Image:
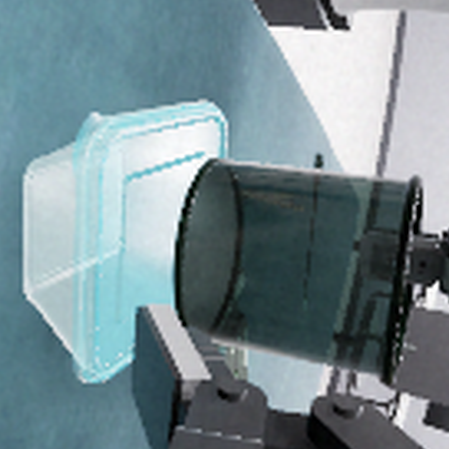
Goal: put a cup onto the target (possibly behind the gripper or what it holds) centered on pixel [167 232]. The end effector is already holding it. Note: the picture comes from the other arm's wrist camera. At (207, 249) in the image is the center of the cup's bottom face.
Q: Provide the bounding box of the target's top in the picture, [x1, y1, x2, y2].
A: [117, 151, 208, 327]
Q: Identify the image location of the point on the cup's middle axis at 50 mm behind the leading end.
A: (313, 265)
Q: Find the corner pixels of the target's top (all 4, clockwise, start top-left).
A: (124, 178), (208, 151), (199, 272), (117, 327)
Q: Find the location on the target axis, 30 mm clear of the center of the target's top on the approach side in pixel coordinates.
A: (226, 244)
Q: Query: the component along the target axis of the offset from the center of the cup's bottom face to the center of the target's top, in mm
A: 22 mm
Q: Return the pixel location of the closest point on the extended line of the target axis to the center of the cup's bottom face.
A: (210, 240)
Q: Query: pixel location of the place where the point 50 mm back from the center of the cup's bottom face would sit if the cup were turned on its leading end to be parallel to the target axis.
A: (311, 273)
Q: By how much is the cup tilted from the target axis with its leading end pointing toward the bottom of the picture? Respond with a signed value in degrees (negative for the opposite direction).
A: 4
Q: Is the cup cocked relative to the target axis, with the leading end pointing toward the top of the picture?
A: no
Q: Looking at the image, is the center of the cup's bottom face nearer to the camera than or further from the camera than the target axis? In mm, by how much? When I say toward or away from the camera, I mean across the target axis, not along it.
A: Can't tell exactly from this view: probably between 13 mm nearer and 3 mm further. A closer look or another angle would help.
